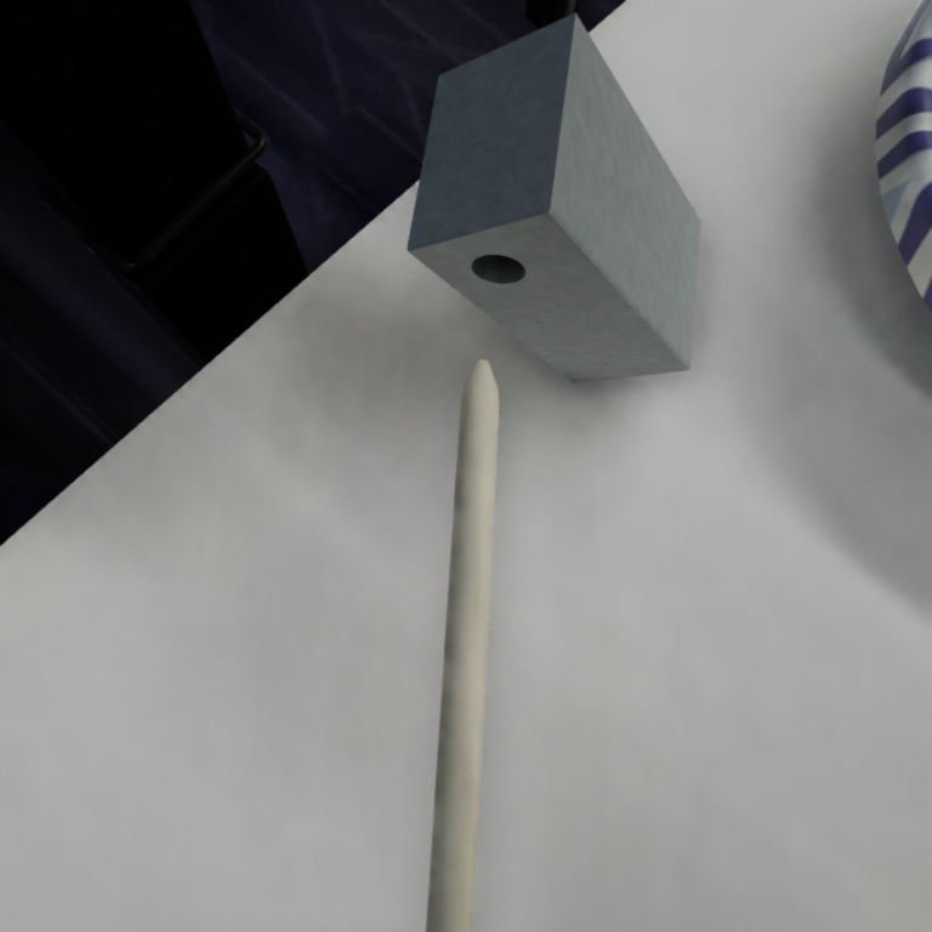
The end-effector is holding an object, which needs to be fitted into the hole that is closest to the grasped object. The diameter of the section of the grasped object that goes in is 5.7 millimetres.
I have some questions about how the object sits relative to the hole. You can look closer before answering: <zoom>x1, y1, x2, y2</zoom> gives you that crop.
<zoom>290, 170, 660, 540</zoom>
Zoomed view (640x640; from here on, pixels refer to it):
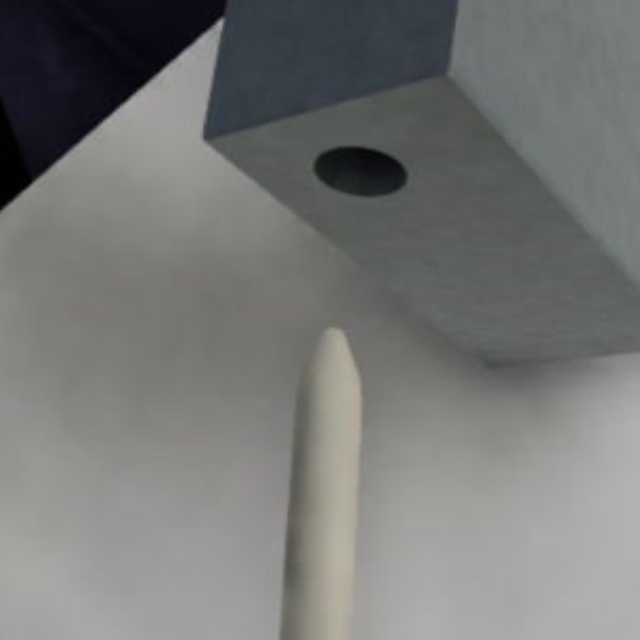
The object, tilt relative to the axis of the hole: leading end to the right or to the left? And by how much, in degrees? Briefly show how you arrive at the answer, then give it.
Leading end at [332, 332]
10 mm back along its center line: [325, 444]
If it were straight, that would be at [315, 443]
The difference has a component of 10.0 px to the right
At about 12.03 px/mm, that's 10.0 / 12.03 = 0.8 mm
Its rear end leans asin(0.8 / 10) = 5° that way, so its leading end points to the left
So: Left, 5°
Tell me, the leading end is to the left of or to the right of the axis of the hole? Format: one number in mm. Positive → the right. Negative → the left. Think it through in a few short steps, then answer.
Leading end at [332, 332], hole at [360, 172]
Gap along the axis ≈ 16.4 mm
Pushed straight in, it lands at [357, 161]
Its miss has a component of 4.2 px to the left
Scale that way ≈ 11.22 px/mm
Offset = 4.2 / 11.22 = 0.4 mm
So: -0.4
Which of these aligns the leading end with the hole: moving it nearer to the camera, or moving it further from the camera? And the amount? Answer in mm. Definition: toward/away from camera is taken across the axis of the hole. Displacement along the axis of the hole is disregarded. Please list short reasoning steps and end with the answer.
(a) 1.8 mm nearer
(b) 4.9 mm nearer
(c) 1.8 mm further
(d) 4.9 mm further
Leading end at [332, 332], hole at [360, 172]
Gap along the axis ≈ 16.4 mm
Pushed straight in, it lands at [357, 161]
Its miss has a component of 10.8 px nearer to the camera
Scale that way ≈ 5.84 px/mm
Offset = 10.8 / 5.84 = 1.8 mm
So: c
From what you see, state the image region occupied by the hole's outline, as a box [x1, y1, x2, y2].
[313, 146, 407, 196]
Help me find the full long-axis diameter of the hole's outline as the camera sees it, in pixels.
95 px
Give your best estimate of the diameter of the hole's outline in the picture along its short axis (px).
49 px
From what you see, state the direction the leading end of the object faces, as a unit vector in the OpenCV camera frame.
[0.06, -0.97, 0.24]
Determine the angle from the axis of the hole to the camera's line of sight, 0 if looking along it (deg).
60°
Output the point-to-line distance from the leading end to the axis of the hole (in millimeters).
1.9 mm
